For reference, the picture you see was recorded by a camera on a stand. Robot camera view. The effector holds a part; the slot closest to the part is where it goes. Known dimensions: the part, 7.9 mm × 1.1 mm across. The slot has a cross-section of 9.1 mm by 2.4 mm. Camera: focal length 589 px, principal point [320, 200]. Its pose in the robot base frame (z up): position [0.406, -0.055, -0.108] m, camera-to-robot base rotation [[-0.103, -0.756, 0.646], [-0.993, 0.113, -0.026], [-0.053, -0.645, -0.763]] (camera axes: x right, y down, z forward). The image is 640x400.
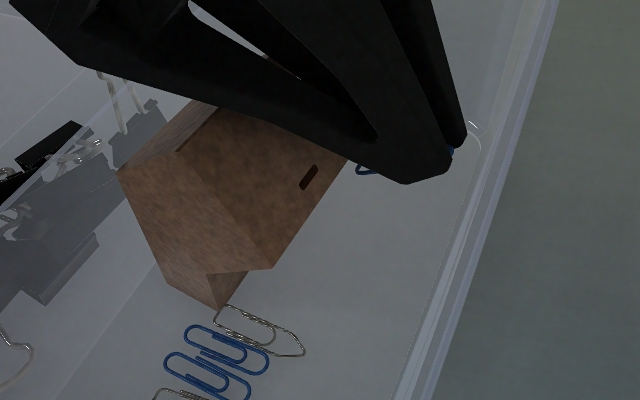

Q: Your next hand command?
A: Tilt the part's back end 3 degrees toward the top of the picture and 4 degrees further from the camera, pivoting on its leading end. Move the part 1 mm nearer to the camera. Then push it straight in.

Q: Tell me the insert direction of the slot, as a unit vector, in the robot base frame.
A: [0.42, 0.70, -0.58]

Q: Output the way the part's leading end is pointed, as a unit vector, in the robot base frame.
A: [0.50, 0.65, -0.57]

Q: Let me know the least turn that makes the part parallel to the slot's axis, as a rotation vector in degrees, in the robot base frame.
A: [1, 3, 5]
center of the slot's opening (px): [308, 177]
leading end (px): [357, 165]
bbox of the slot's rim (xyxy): [299, 164, 318, 190]
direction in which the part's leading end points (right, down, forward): [-0.66, 0.06, 0.74]
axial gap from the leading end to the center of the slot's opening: 17 mm
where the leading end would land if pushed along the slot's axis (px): [310, 176]
